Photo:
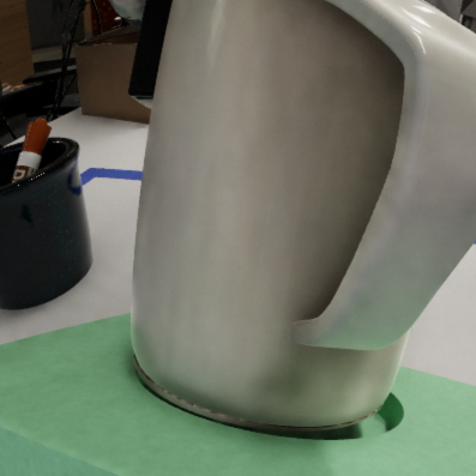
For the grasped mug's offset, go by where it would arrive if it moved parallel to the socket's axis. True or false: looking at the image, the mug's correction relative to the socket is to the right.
True
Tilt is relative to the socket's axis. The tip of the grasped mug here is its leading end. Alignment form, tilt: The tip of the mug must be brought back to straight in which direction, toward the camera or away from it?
The tip must be brought back 7° toward the camera.
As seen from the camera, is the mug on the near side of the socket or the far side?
near
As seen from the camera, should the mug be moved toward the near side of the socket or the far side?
far
